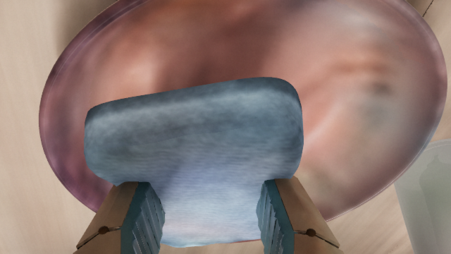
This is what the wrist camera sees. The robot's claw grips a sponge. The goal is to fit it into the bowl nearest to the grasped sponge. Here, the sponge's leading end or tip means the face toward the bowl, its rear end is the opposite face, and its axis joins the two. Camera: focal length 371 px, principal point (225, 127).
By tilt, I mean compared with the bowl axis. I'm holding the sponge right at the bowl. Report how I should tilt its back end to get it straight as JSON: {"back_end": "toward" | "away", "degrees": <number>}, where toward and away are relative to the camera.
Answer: {"back_end": "toward", "degrees": 11}

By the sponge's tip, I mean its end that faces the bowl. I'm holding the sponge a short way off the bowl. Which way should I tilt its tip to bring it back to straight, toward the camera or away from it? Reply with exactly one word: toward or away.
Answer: away

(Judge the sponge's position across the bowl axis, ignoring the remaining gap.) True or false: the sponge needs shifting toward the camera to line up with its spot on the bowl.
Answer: False

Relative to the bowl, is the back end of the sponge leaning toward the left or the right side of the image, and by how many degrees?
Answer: Toward the left side, 2 degrees

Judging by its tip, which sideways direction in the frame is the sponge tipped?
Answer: Right

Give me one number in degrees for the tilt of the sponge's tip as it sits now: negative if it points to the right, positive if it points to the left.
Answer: -2°

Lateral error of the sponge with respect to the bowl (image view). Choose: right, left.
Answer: Left

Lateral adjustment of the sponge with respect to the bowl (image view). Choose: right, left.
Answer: Right
